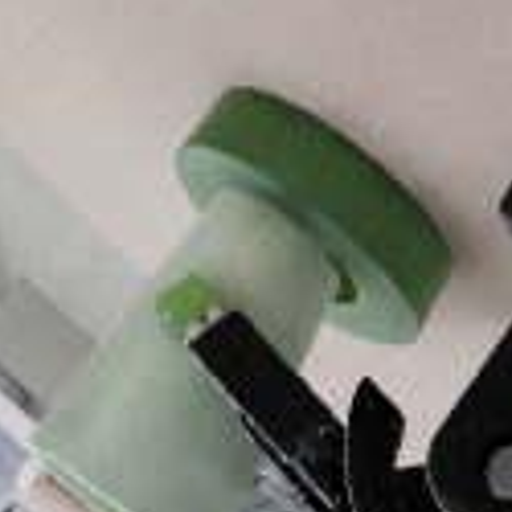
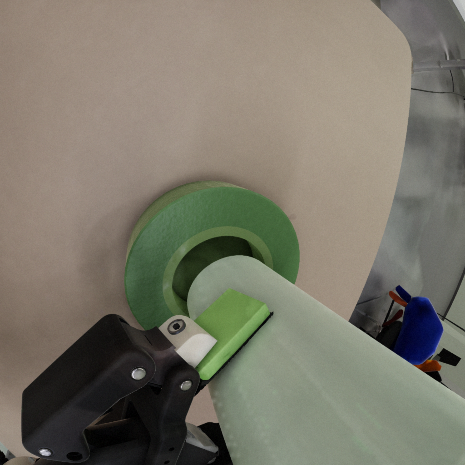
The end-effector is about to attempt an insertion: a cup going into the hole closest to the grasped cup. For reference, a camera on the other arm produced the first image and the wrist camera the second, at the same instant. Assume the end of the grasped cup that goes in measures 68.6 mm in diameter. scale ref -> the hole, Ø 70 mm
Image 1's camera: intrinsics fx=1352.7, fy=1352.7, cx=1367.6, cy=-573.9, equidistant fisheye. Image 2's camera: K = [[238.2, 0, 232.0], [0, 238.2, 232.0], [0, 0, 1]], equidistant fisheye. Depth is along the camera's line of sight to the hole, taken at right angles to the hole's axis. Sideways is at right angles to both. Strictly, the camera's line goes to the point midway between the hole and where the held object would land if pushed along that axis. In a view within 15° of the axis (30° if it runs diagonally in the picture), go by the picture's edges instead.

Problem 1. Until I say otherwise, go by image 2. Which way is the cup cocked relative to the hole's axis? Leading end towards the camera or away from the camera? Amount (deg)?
1 degree away
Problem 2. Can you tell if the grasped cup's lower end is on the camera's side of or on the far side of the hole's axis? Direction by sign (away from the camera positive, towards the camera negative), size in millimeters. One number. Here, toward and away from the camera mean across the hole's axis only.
+13.1
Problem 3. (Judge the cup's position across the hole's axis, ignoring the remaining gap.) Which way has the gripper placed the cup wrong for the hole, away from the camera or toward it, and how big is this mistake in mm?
Away from the camera, 13.1 mm.
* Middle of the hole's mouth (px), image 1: (292, 252)
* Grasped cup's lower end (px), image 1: (280, 238)
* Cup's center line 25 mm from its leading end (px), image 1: (254, 279)
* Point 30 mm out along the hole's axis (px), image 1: (262, 301)
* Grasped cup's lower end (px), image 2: (231, 295)
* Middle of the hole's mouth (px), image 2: (221, 282)
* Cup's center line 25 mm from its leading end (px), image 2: (244, 315)
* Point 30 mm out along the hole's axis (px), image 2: (237, 306)
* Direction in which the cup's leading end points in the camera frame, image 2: [-0.35, -0.30, 0.89]
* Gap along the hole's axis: 1.7 mm
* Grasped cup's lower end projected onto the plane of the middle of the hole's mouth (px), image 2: (230, 294)
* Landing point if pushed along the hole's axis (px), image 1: (282, 235)
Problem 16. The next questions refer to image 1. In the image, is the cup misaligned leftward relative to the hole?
Yes
